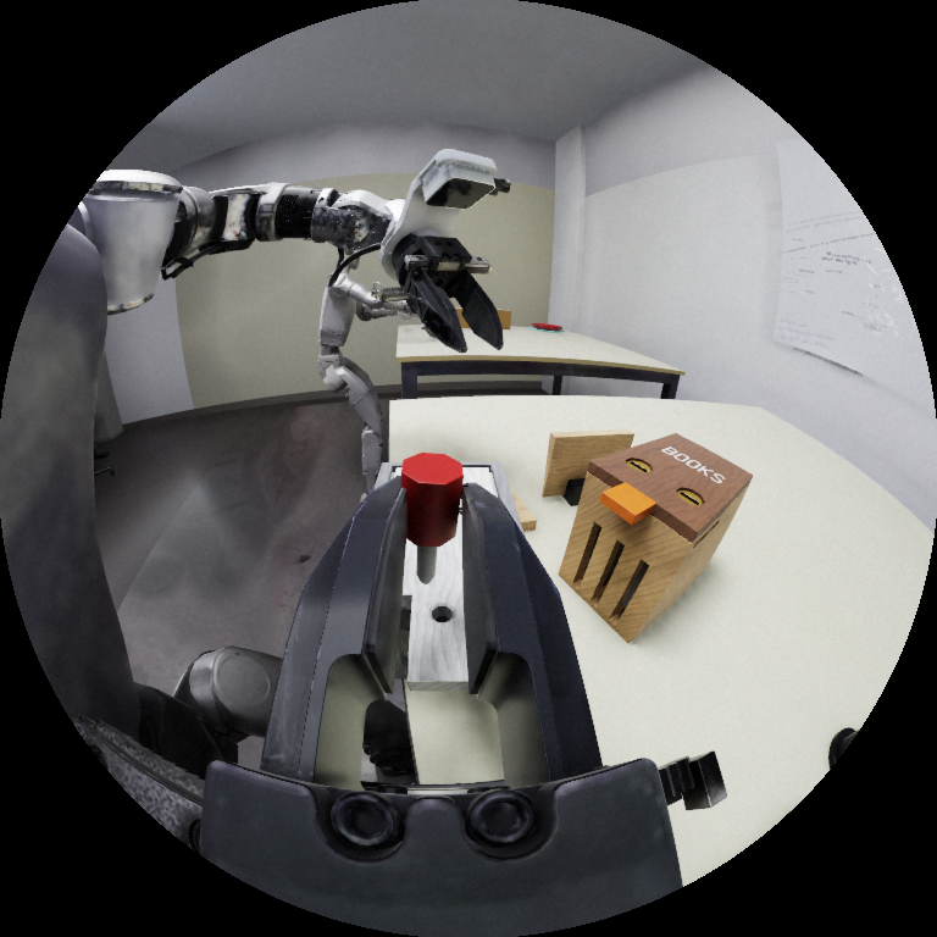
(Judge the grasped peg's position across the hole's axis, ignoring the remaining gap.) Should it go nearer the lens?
Yes
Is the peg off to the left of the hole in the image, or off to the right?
It's off to the left.
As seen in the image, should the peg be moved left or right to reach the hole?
Right
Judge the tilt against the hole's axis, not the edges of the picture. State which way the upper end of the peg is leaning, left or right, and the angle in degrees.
Right, 4.9 degrees
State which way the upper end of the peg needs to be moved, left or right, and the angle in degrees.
Left, 4.9 degrees
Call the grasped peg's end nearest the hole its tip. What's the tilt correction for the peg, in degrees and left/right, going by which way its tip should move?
4.9° right
